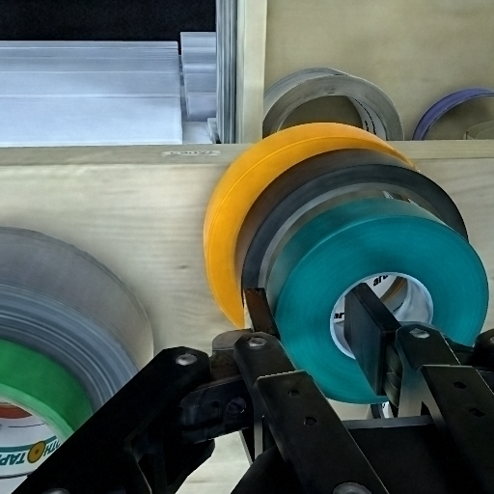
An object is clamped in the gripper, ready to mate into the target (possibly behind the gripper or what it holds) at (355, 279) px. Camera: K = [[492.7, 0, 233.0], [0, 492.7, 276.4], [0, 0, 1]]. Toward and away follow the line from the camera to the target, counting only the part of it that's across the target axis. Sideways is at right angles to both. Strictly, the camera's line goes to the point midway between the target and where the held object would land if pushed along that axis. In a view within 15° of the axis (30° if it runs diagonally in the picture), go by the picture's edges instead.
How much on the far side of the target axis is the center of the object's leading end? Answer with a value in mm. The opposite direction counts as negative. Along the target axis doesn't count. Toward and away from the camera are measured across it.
-5.2

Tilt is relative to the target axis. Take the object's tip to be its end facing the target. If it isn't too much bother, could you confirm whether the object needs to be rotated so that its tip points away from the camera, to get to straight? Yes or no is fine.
No

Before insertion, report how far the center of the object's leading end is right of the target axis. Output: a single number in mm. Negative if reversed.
0.0

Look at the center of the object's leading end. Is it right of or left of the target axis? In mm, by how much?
0.0 mm
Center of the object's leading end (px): [363, 292]
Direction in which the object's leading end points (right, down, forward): [-0.06, -0.43, 0.90]
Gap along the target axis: 17.3 mm
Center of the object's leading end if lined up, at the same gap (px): [370, 301]
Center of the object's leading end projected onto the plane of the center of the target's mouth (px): [349, 270]
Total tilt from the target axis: 4°
